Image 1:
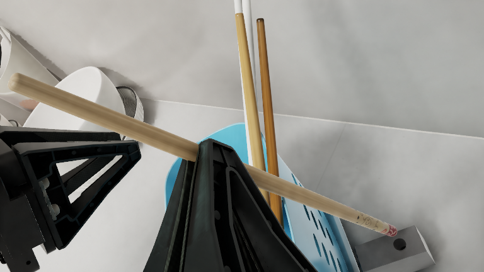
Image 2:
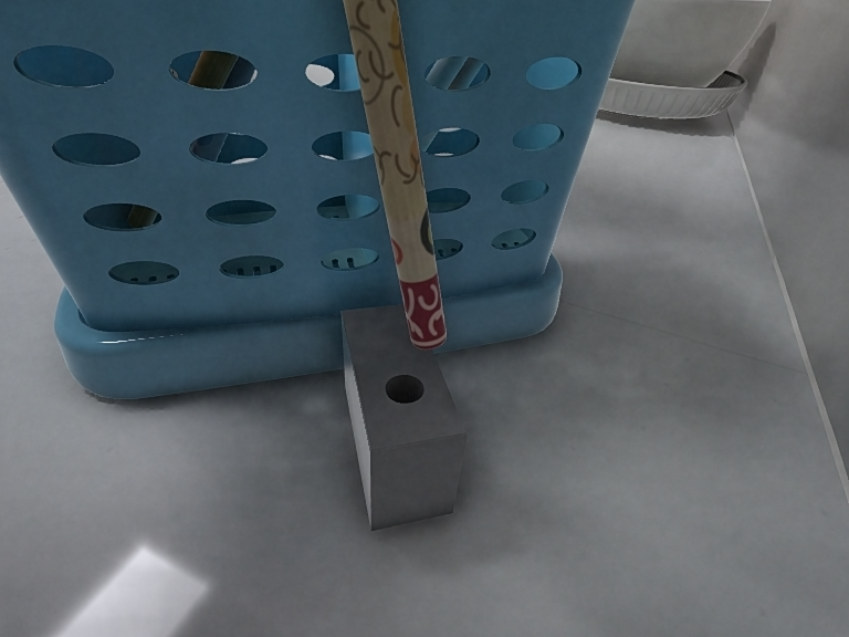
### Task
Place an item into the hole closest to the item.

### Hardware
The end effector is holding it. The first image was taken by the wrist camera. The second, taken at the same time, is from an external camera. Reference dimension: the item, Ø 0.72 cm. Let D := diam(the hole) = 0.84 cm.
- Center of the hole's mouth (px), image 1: (399, 244)
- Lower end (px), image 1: (392, 231)
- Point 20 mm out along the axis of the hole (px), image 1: (391, 234)
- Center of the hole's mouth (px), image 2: (404, 388)
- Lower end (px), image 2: (429, 341)
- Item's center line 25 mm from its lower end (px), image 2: (409, 224)
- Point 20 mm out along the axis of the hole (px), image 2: (408, 315)
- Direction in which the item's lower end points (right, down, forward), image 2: [0.15, 0.84, 0.53]
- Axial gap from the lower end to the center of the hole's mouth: 13.0 mm
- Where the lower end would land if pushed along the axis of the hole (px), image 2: (425, 386)
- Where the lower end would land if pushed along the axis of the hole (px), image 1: (397, 238)

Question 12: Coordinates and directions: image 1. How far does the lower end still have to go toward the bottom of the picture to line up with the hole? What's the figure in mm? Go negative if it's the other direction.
+4.6

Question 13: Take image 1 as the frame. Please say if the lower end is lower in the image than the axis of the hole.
No

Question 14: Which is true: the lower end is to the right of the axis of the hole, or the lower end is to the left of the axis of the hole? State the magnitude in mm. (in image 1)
Left, 0.3 mm

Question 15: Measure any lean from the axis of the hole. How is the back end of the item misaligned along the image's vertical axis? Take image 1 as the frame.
Tilted down

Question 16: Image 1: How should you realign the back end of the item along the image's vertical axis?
Tilt it up

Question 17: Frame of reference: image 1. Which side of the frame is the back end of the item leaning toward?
Left
